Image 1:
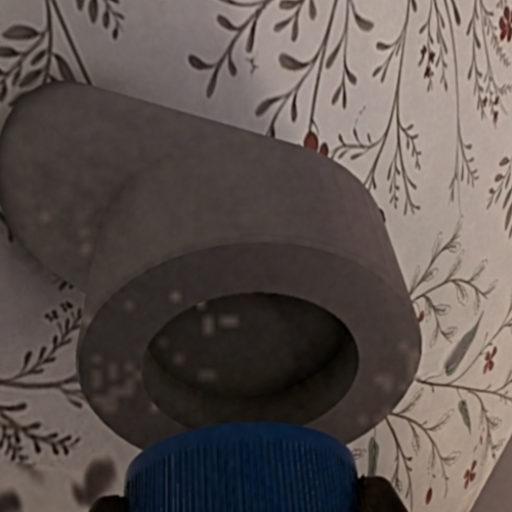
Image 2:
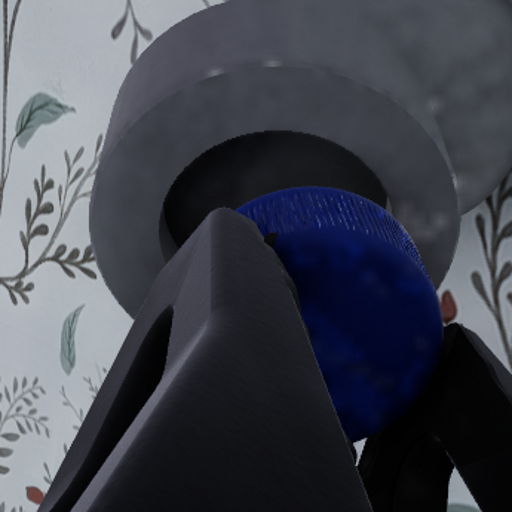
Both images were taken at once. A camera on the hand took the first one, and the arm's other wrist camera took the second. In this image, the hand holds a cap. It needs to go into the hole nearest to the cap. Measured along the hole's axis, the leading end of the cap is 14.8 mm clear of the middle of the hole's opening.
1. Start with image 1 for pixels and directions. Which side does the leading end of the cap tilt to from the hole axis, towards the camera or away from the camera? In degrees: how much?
towards, 10°
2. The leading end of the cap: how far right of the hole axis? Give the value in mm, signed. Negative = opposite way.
-2.4
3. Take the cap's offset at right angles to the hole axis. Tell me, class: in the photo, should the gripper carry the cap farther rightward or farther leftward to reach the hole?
It should carry it farther rightward.
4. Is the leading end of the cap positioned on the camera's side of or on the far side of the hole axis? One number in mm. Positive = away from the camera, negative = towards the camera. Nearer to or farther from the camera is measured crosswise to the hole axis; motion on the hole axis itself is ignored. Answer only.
2.0
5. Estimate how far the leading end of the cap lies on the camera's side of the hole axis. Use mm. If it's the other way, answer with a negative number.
-2.0
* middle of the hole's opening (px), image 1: (250, 370)
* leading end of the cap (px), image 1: (240, 475)
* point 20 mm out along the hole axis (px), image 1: (261, 505)
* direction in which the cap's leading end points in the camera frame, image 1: [-0.06, -0.66, 0.75]
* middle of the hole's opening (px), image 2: (277, 234)
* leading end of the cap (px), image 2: (304, 297)
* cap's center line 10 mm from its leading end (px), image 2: (317, 339)
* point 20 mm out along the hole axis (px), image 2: (281, 326)
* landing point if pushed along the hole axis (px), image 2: (299, 232)
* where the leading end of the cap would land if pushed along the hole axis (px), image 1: (235, 380)
